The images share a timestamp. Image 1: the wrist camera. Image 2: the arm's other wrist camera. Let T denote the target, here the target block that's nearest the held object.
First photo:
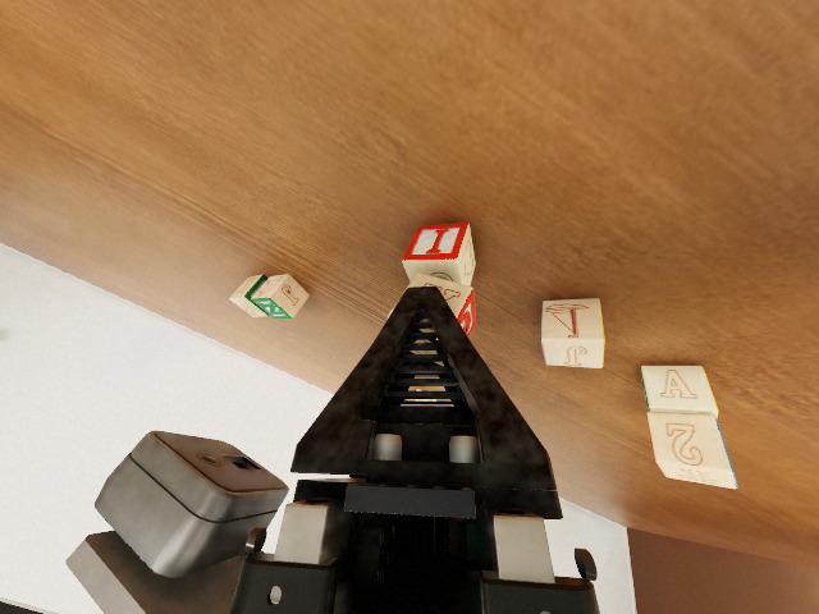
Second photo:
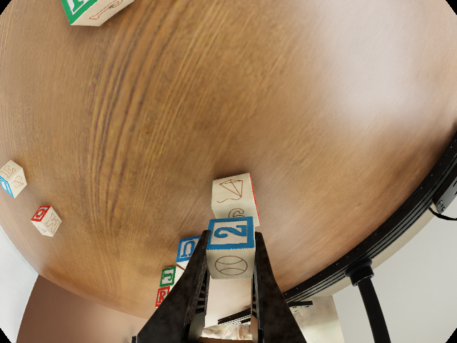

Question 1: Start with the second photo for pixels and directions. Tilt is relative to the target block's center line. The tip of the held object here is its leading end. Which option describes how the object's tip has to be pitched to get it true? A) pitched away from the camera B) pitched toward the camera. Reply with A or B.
B
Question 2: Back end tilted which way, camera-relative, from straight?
Toward the camera.
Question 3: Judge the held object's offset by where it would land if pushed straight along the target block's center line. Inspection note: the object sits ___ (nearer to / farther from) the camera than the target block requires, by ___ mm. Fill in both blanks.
Farther from, 9.0 mm
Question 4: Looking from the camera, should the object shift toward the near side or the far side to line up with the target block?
Near side
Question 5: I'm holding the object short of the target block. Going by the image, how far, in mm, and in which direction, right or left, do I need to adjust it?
3.1 mm, right
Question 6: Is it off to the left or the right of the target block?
left
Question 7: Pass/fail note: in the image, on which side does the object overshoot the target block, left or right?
Left
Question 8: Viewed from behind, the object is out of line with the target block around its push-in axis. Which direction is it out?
Clockwise
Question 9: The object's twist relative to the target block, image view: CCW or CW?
CW
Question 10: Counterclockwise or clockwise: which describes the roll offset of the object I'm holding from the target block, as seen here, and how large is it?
Clockwise, 6°.
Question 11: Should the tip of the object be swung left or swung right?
It should be swung left.
